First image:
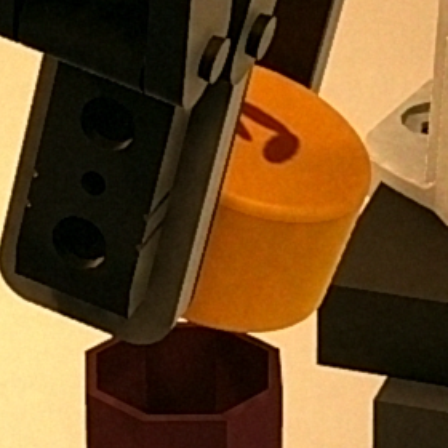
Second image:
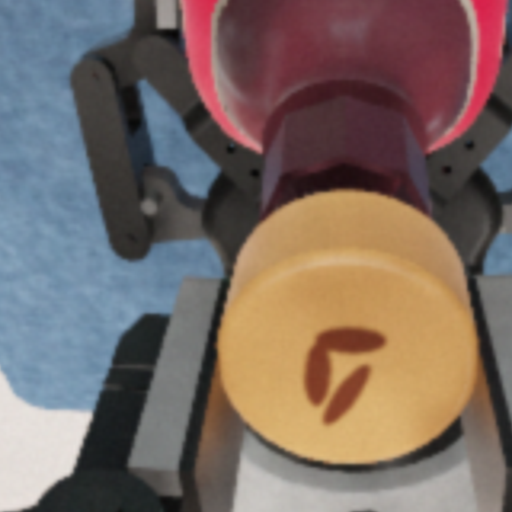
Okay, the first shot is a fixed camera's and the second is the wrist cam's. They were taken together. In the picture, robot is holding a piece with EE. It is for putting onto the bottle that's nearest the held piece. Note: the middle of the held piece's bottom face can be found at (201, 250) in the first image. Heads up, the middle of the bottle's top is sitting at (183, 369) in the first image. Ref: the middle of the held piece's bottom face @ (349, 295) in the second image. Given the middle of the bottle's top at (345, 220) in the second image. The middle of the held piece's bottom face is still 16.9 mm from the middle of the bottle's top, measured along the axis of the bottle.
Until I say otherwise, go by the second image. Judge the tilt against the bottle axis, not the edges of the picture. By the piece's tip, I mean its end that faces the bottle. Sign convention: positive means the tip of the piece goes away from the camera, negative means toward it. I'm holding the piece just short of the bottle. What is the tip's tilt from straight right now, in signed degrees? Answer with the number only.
20
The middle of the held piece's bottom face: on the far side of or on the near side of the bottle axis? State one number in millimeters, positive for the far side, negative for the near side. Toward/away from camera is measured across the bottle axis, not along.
-2.5
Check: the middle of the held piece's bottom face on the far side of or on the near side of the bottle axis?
near side
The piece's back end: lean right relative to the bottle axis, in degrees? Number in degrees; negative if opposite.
-1
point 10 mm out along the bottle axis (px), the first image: (182, 296)
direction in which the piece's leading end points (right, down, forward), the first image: [-0.29, 0.76, 0.58]
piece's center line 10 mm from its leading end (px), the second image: (348, 334)
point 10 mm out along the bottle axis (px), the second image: (346, 269)
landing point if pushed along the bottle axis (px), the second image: (347, 207)
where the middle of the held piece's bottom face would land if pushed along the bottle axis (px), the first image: (201, 374)
